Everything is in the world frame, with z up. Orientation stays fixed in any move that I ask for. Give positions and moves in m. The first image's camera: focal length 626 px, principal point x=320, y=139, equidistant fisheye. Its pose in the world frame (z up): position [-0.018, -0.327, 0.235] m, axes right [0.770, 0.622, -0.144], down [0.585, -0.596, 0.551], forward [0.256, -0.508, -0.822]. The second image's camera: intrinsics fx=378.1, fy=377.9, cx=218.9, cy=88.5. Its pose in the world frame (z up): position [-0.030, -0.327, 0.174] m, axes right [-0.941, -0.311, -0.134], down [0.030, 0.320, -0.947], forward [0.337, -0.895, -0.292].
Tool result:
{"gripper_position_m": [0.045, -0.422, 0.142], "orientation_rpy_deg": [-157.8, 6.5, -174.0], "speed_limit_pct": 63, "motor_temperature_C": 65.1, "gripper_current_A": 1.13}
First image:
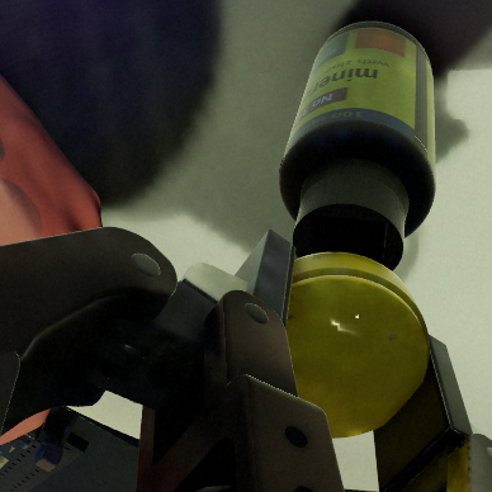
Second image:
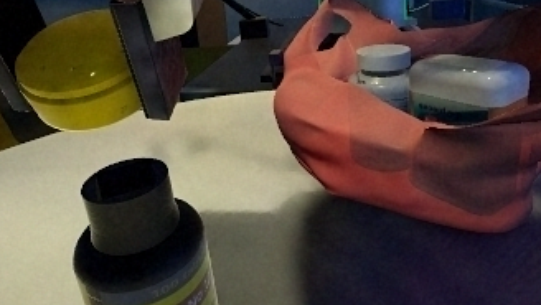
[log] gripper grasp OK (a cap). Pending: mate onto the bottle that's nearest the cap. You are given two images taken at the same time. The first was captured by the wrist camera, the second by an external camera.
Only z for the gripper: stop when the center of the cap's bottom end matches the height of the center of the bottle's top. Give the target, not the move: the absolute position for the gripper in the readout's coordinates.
[0.045, -0.422, 0.103]
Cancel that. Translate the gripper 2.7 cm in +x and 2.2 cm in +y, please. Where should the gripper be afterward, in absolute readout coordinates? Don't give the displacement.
[0.072, -0.400, 0.142]
